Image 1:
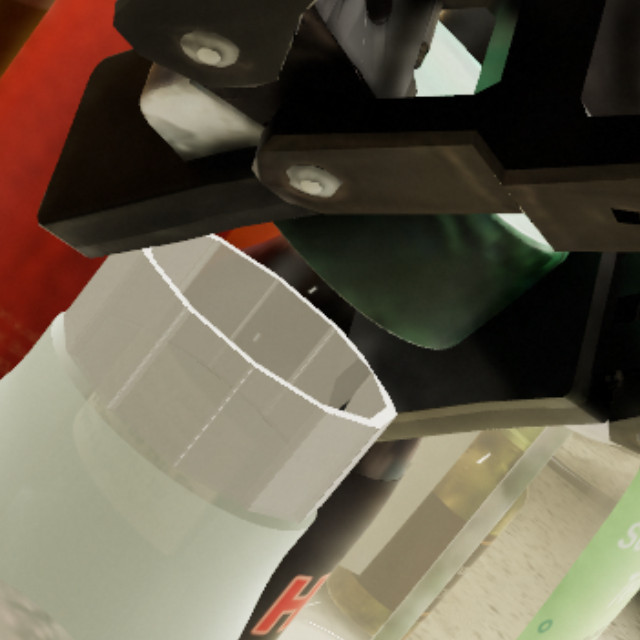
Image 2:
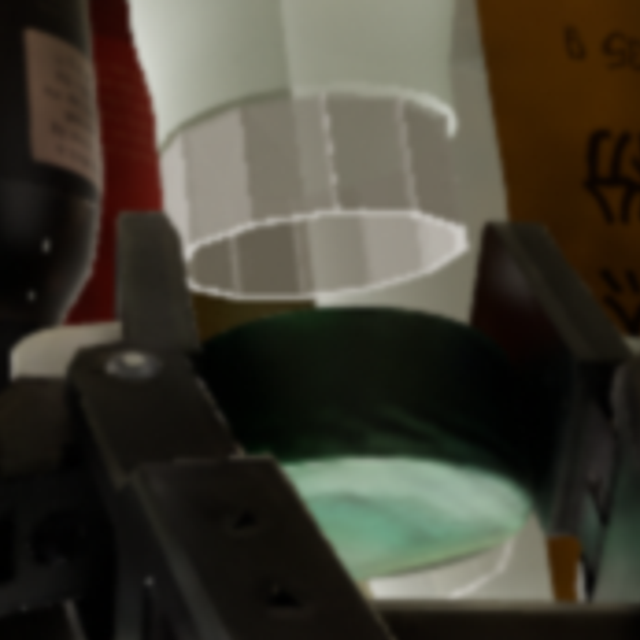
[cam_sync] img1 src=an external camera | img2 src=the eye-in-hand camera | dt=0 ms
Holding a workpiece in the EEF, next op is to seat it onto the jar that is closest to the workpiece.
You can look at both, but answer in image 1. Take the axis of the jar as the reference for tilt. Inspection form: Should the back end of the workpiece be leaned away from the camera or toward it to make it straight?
The back end should be leaned 9° away from the camera.

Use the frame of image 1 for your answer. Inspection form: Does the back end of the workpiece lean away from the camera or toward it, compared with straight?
The back end leans 9° toward the camera.

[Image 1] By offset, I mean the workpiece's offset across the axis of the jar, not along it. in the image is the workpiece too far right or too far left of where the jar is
too far left

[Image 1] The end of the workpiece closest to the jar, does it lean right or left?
It leans left.

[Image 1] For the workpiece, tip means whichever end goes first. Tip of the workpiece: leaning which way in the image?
Left

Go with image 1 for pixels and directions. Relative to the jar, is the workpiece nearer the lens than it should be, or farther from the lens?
Farther

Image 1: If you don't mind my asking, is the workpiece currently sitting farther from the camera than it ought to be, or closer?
farther
